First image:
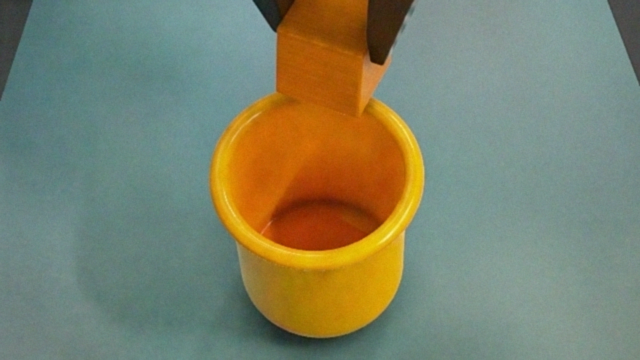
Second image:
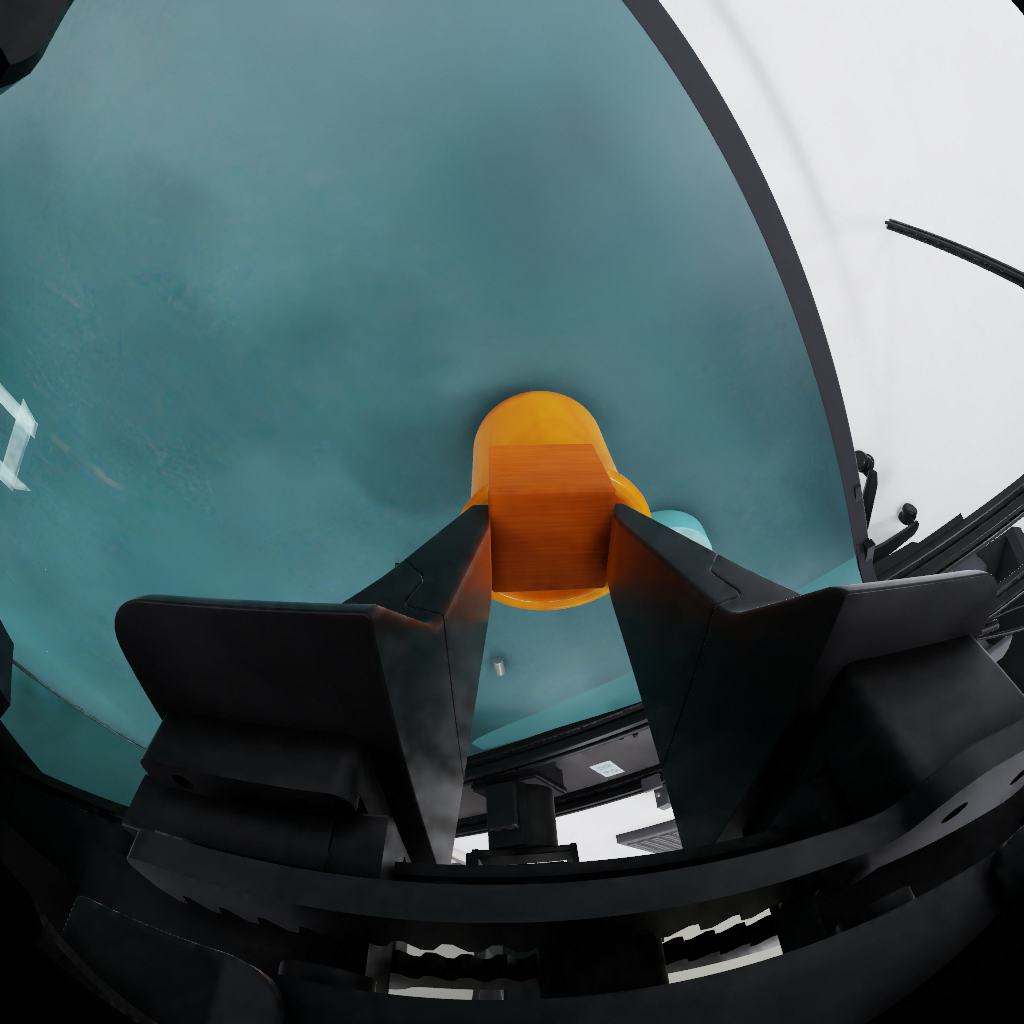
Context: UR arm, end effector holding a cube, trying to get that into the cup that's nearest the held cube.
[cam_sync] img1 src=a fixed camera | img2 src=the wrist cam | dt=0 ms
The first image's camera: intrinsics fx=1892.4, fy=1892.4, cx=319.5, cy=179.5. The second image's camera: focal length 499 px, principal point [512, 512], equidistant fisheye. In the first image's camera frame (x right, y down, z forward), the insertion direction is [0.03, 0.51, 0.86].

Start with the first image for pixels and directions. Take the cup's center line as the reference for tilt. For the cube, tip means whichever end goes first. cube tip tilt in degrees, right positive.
-4.0
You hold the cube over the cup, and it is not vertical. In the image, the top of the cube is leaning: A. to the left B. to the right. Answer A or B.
B
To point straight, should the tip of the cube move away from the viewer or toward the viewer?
away
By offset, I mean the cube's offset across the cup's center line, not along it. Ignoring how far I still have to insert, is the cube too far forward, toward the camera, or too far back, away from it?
It's too far back.
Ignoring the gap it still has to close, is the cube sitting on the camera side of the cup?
No
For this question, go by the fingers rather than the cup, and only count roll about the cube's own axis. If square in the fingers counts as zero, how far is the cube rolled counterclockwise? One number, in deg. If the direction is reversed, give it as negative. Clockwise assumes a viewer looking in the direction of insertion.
0.4
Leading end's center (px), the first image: [333, 77]
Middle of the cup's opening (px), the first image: [316, 171]
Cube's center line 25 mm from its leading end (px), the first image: [336, 13]
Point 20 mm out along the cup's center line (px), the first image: [313, 132]
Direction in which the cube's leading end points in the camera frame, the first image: [-0.03, 0.66, 0.75]
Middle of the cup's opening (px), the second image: [555, 549]
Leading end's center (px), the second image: [540, 490]
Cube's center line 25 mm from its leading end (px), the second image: [551, 543]
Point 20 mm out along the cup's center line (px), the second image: [563, 601]
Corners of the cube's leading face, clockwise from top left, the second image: [488, 444], [593, 442], [587, 531], [491, 534]
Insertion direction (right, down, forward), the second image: [-0.05, -0.64, 0.77]
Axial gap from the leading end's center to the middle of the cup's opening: 6.4 mm
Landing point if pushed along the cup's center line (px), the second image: [538, 475]
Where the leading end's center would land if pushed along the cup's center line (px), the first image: [334, 89]
